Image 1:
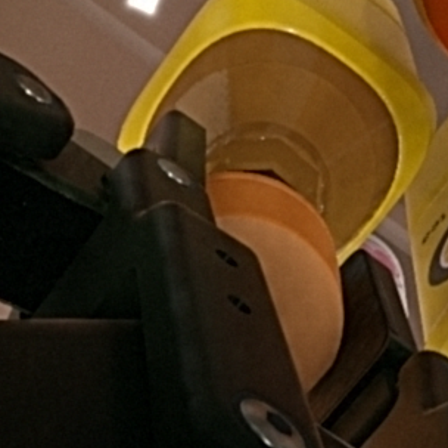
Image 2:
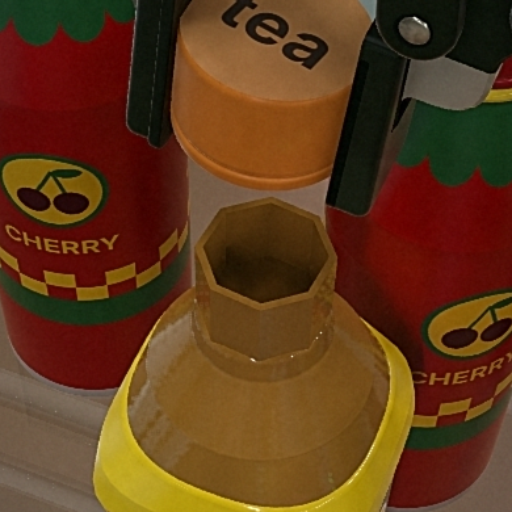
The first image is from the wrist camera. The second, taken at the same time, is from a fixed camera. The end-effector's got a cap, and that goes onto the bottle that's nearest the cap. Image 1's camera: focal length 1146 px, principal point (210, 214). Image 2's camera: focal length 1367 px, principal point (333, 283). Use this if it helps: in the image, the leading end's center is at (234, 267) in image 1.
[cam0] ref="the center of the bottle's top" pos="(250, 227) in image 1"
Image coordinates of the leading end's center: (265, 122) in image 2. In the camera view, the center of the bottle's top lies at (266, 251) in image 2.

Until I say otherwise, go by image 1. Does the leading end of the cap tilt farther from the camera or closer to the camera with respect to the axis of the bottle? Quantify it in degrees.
Farther, 1°
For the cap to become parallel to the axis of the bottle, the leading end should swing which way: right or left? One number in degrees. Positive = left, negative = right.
-4
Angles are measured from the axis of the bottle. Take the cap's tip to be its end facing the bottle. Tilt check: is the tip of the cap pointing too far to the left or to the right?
left
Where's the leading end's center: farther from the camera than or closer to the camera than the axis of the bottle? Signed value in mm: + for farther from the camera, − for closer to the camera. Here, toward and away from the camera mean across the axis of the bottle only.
-4
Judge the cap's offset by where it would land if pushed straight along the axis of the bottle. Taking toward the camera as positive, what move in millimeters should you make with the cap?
-4 mm
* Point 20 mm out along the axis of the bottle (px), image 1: (240, 266)
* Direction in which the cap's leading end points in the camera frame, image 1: [0.04, -0.31, 0.95]
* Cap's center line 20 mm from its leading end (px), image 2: (278, 32)
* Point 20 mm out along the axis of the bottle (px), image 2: (268, 180)
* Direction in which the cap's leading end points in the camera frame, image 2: [-0.14, 0.59, 0.79]
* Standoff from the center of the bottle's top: 31 mm
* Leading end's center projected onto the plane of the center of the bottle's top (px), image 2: (261, 235)
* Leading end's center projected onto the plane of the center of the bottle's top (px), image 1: (250, 207)
